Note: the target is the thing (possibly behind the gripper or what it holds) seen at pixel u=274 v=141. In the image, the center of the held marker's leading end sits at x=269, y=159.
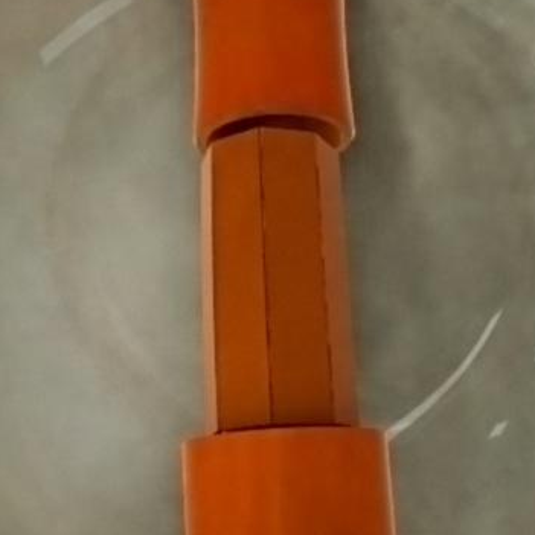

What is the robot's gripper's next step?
Tilt the held marker's rear end 6° to the far side, pivoting on its leading end. Shift the held marker 8.6 mm to the far side. Then slide it straight in.

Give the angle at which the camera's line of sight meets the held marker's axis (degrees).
63°

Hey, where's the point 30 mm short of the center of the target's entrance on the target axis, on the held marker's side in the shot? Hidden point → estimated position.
x=288, y=420

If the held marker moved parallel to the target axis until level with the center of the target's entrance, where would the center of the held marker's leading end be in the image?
x=267, y=109
